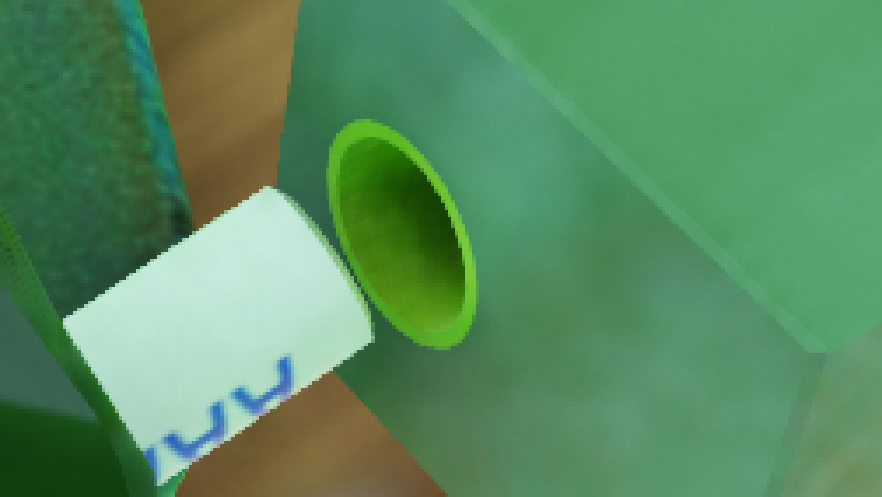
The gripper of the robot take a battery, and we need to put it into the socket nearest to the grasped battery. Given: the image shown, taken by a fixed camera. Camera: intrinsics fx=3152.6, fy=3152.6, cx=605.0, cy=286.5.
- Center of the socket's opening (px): (400, 235)
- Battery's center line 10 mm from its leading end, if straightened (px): (174, 328)
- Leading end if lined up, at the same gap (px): (348, 259)
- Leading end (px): (325, 259)
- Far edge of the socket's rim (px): (354, 256)
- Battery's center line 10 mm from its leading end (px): (173, 361)
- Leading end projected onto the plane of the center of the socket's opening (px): (377, 236)

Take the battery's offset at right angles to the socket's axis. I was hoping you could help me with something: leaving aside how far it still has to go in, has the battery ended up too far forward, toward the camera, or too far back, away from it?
back

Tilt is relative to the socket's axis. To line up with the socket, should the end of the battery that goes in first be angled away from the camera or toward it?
away

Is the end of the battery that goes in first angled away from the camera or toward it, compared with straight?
toward
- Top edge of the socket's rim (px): (356, 139)
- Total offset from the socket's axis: 2.4 mm
